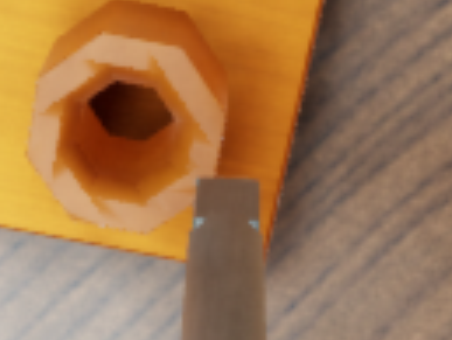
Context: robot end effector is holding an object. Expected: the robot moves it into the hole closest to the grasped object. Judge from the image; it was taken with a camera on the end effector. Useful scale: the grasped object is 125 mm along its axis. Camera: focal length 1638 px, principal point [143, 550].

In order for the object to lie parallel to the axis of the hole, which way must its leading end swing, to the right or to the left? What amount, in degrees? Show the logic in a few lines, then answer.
Leading end at [226, 199]
30 mm back along its center line: [223, 300]
If it were straight, that would be at [227, 273]
The difference has a component of 2.9 px to the left
At about 8.93 px/mm, that's 2.9 / 8.93 = 0.3 mm
Its back end leans asin(0.3 / 30) = 1° that way, so its leading end points to the right
=> 1° left
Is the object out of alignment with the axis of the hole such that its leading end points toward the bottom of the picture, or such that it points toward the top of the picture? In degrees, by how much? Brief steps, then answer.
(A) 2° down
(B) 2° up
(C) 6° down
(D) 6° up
Leading end at [226, 199]
30 mm back along its center line: [223, 300]
If it were straight, that would be at [227, 273]
The difference has a component of 28.0 px toward the bottom of the picture
At about 8.58 px/mm, that's 28.0 / 8.58 = 3.3 mm
Its back end leans asin(3.3 / 30) = 6° that way, so its leading end points toward the top of the picture
=> D
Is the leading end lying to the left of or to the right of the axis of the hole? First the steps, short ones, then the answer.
Leading end at [226, 199], hole at [125, 136]
Gap along the axis ≈ 15.8 mm
Pushed straight in, it lands at [225, 168]
Its miss has a component of 100.7 px to the right
Scale that way ≈ 7.36 px/mm
Offset = 100.7 / 7.36 = 13.7 mm
=> Right
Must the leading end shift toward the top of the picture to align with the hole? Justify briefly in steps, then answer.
Leading end at [226, 199], hole at [125, 136]
Gap along the axis ≈ 15.8 mm
Pushed straight in, it lands at [225, 168]
Its miss has a component of 31.3 px toward the bottom of the picture
Scale that way ≈ 7.35 px/mm
Offset = 31.3 / 7.35 = 4.3 mm
=> Yes
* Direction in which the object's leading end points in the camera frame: [0.05, -0.56, 0.83]
